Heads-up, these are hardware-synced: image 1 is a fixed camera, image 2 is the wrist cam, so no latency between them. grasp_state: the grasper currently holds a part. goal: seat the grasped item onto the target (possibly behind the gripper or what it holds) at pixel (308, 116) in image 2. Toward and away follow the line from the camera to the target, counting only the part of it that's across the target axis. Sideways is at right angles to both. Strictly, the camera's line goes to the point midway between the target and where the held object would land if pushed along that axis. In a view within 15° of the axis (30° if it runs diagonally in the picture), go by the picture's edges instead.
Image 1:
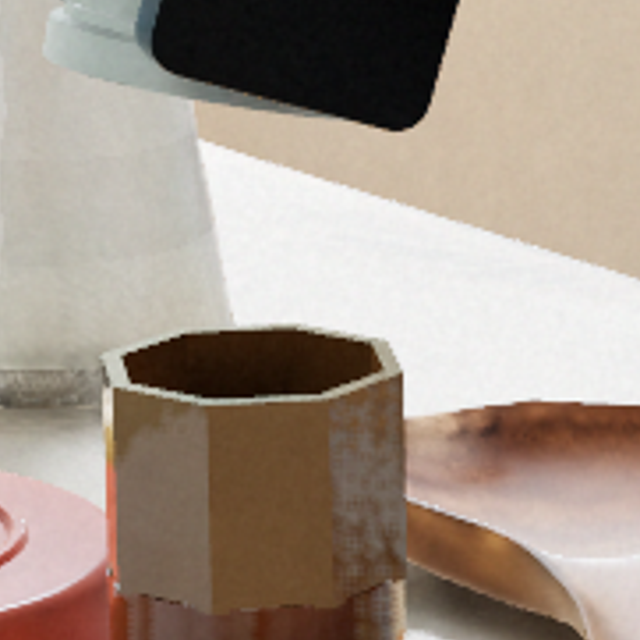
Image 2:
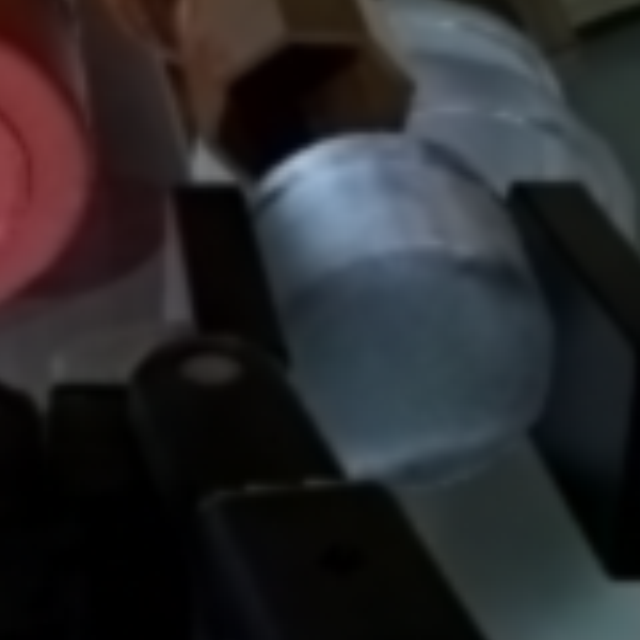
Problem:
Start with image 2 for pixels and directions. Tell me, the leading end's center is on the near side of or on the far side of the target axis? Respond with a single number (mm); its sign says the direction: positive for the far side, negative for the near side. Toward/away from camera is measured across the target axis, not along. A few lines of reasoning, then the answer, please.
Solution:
Image 2: leading end at [367, 260], target at [308, 116]
Image 1: leading end at [233, 86], target at [252, 362]
Let g be the gap along the axis, d the offset away from image 2's camera, and s the offset to the right in image 2
s ≈ 1.0 mm
In image 2 it looks 15.7 mm out along the axis: 0.65 g + 0.76 d = 15.7
In image 1 it looks 21.0 mm out along the axis: 0.96 g - 0.14 d - 0.23 s = 21.0
Solving: g = 22.3 mm, d = 1.6 mm
Answer: 1.6

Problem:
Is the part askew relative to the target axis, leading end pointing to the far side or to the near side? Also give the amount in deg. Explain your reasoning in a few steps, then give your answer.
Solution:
If it were straight, the part would be seen about 45° from end-on
It's seen about 33° from end-on
Its rear end leans 45 - 33 = 12° to the near side, so its leading end points to the far side
Answer: 12 degrees to the far side

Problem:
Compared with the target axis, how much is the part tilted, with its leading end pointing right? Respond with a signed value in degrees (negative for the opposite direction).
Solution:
0

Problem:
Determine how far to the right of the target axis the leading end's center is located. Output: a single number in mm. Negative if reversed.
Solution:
1.0

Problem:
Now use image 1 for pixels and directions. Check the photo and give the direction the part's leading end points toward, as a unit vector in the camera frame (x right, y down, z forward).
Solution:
[-0.16, 0.98, 0.15]

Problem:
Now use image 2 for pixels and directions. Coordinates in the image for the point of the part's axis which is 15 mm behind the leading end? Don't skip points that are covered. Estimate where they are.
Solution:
[395, 345]

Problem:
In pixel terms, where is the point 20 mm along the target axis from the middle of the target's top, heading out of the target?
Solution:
[348, 236]

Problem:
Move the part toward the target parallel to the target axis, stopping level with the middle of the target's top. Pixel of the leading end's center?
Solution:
[321, 125]

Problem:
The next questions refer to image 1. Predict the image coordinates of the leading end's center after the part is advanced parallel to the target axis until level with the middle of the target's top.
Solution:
[239, 369]
